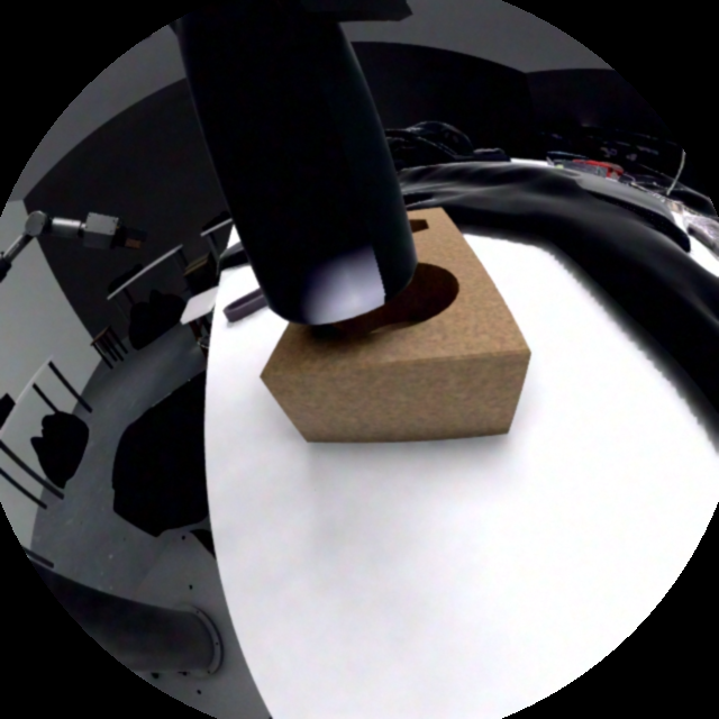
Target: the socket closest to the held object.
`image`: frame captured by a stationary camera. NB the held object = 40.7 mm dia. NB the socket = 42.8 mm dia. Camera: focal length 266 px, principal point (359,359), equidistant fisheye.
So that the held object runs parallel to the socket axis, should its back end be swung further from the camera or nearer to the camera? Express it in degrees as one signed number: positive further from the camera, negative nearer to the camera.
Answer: +1

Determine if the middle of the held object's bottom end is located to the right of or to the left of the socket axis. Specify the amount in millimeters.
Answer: 12 mm left

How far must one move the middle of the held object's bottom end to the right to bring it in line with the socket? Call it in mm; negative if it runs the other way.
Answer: +12

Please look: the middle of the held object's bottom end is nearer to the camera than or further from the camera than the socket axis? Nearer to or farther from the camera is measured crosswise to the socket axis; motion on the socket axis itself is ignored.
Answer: Nearer

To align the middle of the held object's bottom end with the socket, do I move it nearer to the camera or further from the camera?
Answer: Further
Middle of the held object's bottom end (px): (342,282)
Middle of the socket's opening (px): (388,289)
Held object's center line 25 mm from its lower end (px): (313,192)
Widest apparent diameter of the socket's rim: 140 px
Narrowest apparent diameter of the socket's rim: 66 px
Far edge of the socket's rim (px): (378,265)
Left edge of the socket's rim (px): (320,307)
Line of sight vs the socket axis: 63 degrees
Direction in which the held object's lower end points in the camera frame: [0.25, 0.72, 0.65]
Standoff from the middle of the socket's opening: 9 mm
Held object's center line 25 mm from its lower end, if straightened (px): (313,192)
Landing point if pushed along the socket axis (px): (351,310)
